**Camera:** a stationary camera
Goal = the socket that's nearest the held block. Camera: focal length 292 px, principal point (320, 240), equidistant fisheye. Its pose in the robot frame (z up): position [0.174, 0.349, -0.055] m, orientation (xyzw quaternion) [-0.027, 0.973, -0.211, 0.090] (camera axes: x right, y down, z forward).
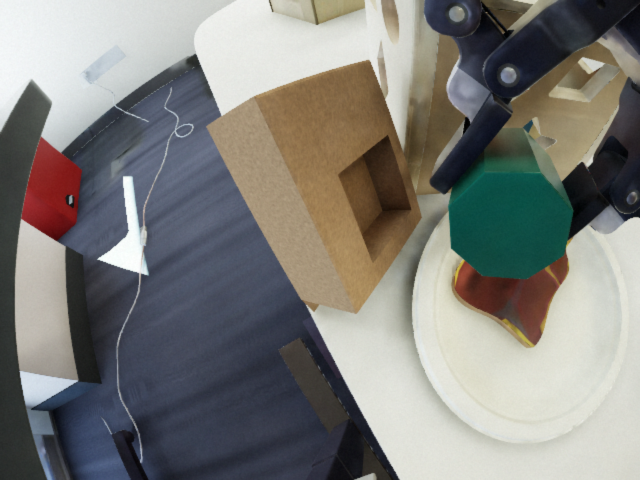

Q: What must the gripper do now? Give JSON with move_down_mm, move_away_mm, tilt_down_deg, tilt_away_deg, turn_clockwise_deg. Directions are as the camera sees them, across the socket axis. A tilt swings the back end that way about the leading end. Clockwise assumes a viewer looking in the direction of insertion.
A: {"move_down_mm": -1.5, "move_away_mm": 1.2, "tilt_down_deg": -2, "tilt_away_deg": -11, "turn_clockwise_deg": 1}
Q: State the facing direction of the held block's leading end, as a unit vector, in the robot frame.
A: [0.92, -0.19, -0.33]
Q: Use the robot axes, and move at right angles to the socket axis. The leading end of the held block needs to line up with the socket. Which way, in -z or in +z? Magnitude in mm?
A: 0 mm
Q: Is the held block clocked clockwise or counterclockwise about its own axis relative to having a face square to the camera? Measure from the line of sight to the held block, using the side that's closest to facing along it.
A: Counterclockwise
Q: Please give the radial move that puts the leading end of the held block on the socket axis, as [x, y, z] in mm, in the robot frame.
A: [-0.5, -1.9, 0.0]
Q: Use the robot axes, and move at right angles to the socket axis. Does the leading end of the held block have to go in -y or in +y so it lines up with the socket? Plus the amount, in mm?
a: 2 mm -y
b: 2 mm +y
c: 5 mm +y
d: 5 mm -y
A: a
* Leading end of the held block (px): (456, 196)
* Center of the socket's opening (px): (381, 195)
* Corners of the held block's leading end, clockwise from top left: (458, 151), (461, 192), (450, 252), (447, 202)
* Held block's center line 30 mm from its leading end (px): (537, 198)
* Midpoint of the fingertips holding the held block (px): (485, 214)
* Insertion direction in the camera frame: [-0.72, -0.04, 0.69]
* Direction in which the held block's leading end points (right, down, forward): [-0.84, -0.05, 0.54]
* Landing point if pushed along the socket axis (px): (380, 199)
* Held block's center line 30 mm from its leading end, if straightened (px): (538, 195)
